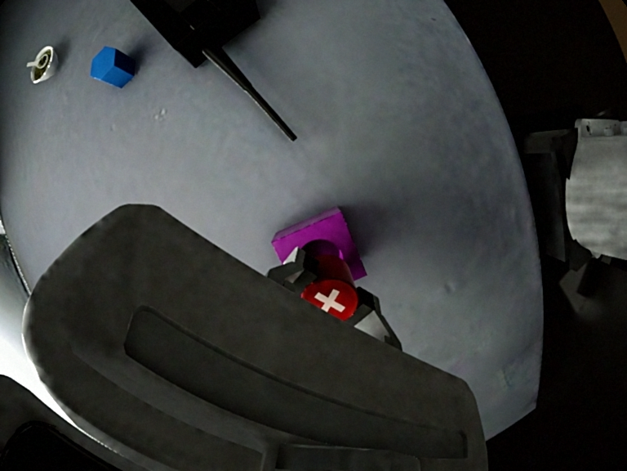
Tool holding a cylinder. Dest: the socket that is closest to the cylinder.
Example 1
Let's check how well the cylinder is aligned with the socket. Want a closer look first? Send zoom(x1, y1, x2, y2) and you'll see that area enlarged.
zoom(270, 220, 380, 330)
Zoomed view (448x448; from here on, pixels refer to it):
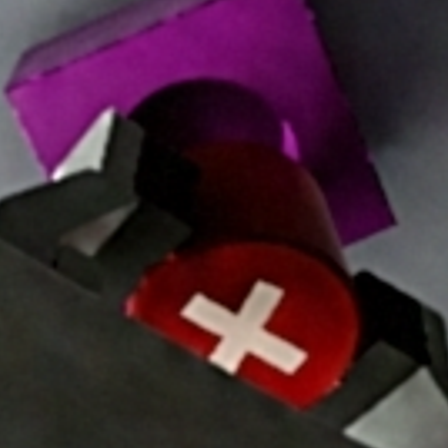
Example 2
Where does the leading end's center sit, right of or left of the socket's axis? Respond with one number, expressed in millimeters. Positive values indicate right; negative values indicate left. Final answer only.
+2.1
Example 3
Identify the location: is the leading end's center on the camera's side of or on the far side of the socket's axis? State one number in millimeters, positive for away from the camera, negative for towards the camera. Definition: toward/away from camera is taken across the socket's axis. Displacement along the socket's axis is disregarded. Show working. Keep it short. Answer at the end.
Leading end at (229, 228), socket at (203, 170)
Gap along the axis ≈ 13.1 mm
Pushed straight in, it lands at (223, 200)
Its miss has a component of 33.7 px away from the camera
Scale that way ≈ 5.66 px/mm
Offset = 33.7 / 5.66 = 6.0 mm
Final answer: +6.0
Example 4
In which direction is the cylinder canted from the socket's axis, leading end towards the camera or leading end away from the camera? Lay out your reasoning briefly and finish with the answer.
Leading end at (229, 228)
30 mm back along its center line: (246, 335)
If it were straight, that would be at (248, 311)
The difference has a component of 24.1 px away from the camera
At about 6.76 px/mm, that's 24.1 / 6.76 = 3.6 mm
Its back end leans asin(3.6 / 30) = 7° that way, so its leading end points towards the camera
Final answer: towards
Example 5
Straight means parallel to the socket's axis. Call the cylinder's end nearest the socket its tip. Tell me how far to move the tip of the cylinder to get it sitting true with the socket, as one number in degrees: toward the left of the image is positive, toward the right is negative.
2°
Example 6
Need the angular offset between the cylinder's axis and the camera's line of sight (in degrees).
29°
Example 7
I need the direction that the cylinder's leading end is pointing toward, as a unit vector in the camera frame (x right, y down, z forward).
[-0.03, -0.33, 0.94]
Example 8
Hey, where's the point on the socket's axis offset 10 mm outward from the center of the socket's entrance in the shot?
(207, 189)
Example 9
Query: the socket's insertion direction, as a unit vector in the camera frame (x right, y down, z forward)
[-0.04, -0.22, 0.98]
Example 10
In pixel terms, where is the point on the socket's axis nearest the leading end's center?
(208, 196)
